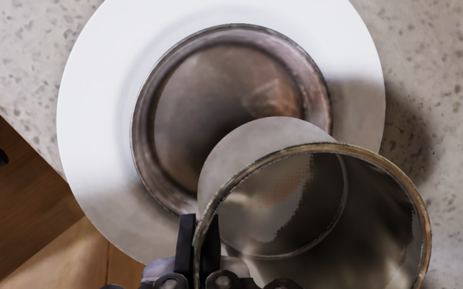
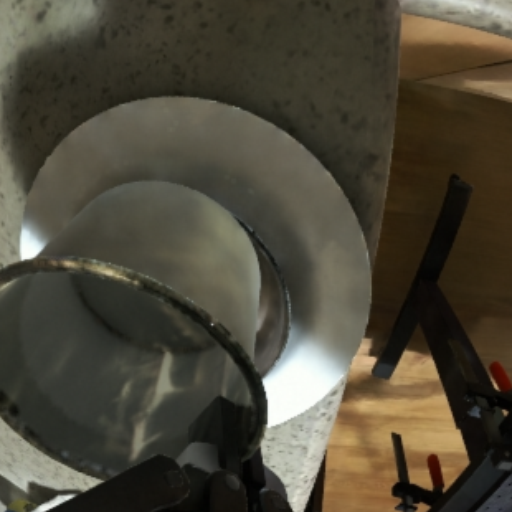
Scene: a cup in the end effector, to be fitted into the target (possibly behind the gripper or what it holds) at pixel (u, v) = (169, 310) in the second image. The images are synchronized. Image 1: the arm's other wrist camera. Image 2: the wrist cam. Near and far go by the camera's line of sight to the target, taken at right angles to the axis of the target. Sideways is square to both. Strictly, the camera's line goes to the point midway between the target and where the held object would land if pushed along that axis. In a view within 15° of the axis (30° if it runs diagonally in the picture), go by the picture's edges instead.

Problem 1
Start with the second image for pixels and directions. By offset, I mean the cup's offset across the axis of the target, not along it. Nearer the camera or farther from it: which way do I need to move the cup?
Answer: Farther from it.
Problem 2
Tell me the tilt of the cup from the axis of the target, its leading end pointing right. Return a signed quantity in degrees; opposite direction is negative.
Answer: -9
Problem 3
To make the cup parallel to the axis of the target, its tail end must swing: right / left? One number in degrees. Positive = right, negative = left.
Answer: -9
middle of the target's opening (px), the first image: [238, 133]
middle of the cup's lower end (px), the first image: [274, 190]
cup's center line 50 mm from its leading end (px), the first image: [295, 229]
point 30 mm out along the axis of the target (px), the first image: [253, 145]
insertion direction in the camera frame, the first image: [-0.26, -0.25, 0.93]
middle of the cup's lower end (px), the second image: [159, 275]
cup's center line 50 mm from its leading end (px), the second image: [126, 345]
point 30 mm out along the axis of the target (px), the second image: [148, 339]
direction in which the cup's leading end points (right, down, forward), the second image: [0.12, -0.48, 0.87]
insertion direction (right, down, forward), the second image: [0.25, -0.38, 0.89]
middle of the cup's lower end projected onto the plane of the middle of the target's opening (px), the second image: [177, 256]
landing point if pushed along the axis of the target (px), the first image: [260, 177]
